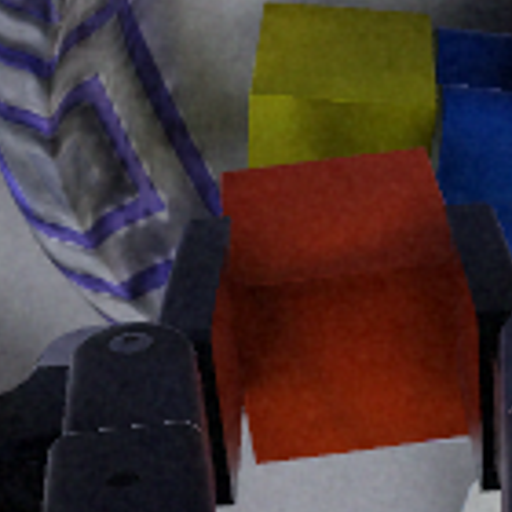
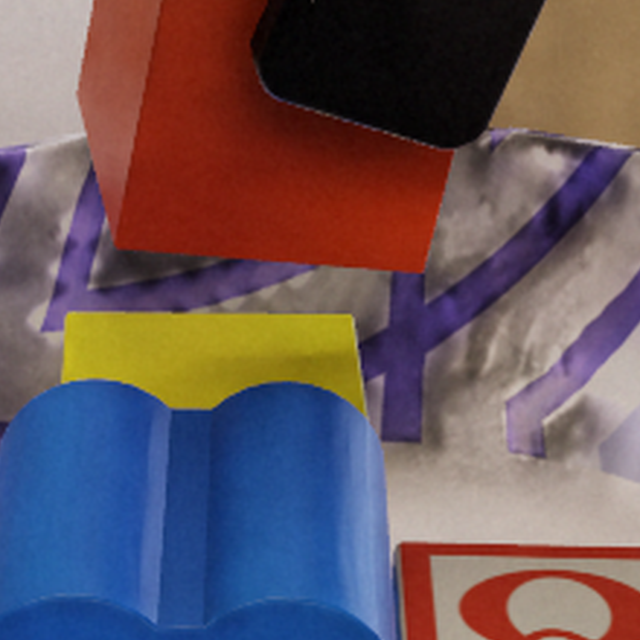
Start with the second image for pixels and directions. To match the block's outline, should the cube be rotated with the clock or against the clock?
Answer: with
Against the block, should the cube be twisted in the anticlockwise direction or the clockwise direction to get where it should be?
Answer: clockwise
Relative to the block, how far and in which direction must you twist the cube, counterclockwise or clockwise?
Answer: Twist it 8.4° clockwise.
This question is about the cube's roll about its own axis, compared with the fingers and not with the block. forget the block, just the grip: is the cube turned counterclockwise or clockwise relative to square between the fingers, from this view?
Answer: counterclockwise
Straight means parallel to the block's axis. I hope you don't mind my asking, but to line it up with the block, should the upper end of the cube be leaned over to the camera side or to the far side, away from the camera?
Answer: Far side
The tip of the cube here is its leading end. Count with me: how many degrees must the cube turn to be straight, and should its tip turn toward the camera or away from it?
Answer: 5.6 degrees, toward the camera.
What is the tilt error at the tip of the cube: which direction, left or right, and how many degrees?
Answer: Left, 9.7°
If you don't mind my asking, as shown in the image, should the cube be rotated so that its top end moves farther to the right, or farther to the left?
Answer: Its top end should move 9.7° farther to the left.
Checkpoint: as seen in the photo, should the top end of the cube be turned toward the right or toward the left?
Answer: left
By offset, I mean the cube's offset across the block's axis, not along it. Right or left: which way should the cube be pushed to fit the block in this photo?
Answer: It should be pushed to the left.
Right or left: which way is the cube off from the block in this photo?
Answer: It's off to the right.
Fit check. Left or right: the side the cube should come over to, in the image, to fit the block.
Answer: Left
